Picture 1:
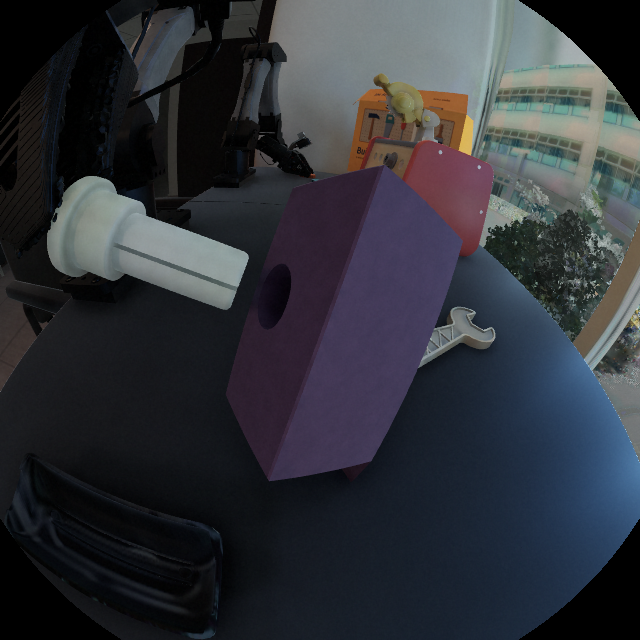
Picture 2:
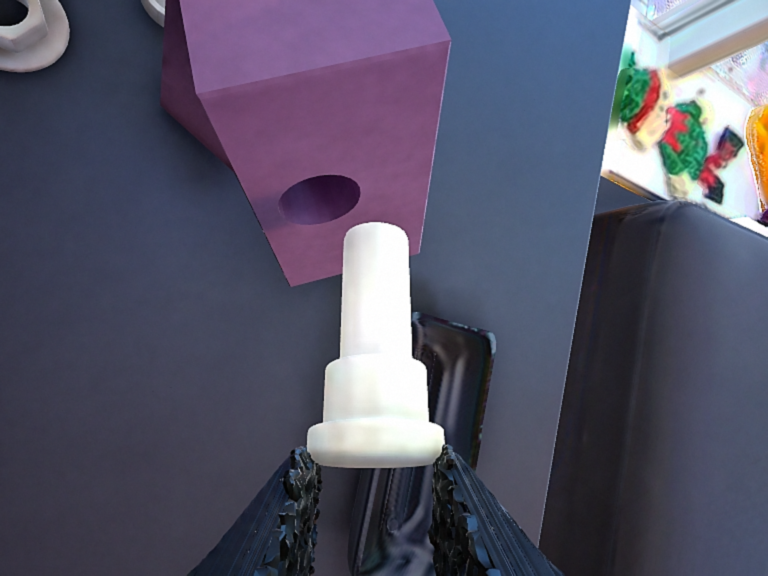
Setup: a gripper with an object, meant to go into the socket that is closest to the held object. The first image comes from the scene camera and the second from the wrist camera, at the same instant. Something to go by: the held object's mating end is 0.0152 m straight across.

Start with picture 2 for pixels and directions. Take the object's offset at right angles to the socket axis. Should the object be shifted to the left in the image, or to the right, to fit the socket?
It should be shifted to the left.
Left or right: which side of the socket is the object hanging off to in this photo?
right
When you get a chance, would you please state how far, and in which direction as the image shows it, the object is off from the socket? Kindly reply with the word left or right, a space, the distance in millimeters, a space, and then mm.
right 11 mm
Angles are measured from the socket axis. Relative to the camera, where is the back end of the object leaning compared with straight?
Toward the camera
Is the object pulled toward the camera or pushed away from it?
pulled
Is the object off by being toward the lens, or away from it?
Toward the lens, 1 mm.
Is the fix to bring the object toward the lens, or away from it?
Away from the lens, 1 mm.
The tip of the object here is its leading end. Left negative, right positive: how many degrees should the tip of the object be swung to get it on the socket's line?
-15°
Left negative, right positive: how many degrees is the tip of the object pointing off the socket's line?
15°
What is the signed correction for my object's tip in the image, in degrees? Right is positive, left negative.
-15°
